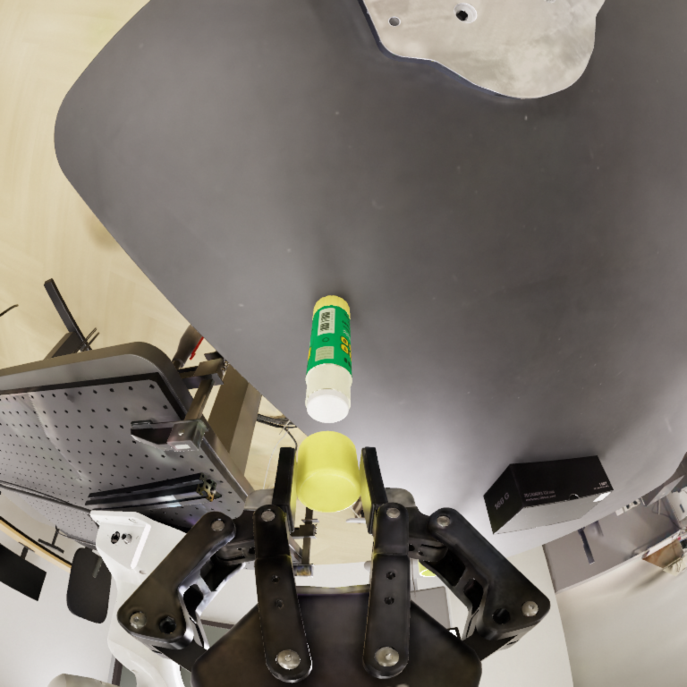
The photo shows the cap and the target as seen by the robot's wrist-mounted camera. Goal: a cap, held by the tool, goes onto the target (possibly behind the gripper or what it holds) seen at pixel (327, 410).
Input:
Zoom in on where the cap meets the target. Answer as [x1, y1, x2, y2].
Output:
[220, 350, 420, 550]
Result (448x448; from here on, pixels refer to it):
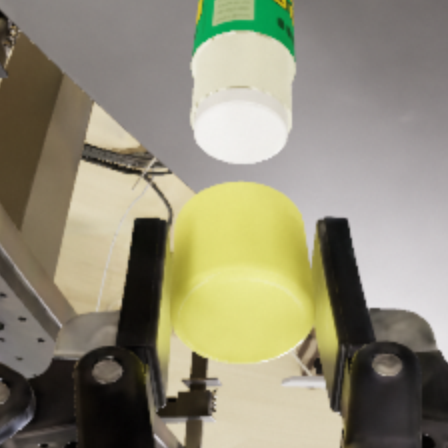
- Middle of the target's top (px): (240, 135)
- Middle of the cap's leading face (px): (239, 233)
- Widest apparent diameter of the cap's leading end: 130 px
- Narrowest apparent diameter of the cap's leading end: 98 px
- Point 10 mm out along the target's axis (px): (239, 164)
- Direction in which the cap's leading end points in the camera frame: [-0.06, -0.36, 0.93]
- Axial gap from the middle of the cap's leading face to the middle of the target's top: 29.9 mm
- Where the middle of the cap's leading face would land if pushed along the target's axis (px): (242, 139)

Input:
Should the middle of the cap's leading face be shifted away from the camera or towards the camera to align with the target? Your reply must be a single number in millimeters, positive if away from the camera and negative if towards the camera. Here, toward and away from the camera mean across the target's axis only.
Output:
-1.5

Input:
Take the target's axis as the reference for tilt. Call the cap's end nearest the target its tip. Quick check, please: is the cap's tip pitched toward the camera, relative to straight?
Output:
No
